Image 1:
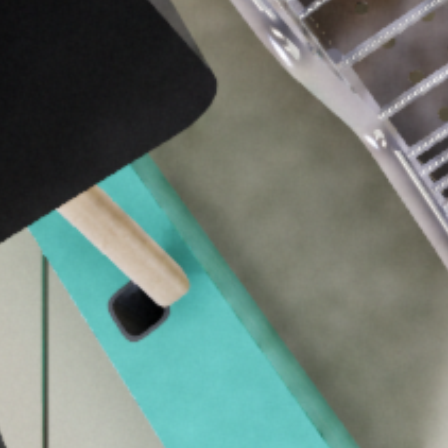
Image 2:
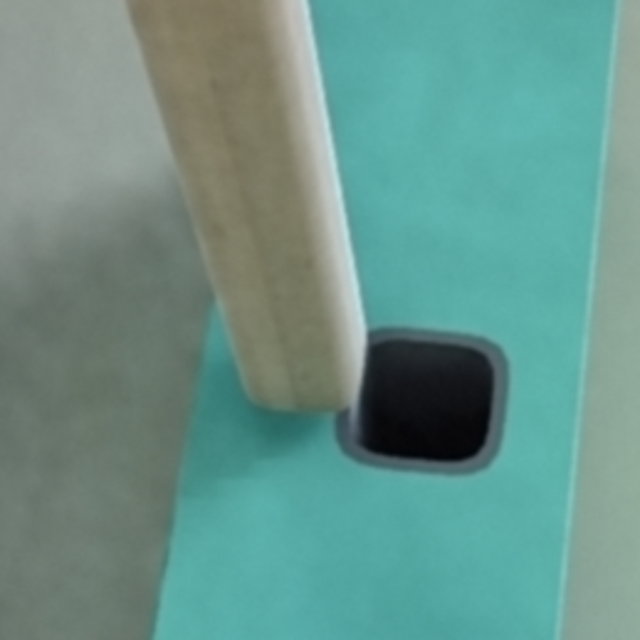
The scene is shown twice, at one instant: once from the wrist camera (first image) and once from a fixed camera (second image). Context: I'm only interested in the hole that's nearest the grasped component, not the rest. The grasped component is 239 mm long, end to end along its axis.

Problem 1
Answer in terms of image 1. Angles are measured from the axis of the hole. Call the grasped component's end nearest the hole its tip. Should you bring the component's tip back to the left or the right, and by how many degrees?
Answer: The left, 4°
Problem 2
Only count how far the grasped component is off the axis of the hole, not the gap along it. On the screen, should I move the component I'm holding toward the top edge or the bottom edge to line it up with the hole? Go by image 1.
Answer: bottom
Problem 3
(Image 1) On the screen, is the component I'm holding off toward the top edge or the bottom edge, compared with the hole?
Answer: top
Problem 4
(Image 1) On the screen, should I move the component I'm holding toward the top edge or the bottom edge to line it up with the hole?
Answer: bottom
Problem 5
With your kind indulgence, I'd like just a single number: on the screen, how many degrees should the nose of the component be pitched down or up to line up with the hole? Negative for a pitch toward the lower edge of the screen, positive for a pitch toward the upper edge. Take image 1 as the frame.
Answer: +9°
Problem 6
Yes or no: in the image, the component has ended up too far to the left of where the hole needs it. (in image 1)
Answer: No
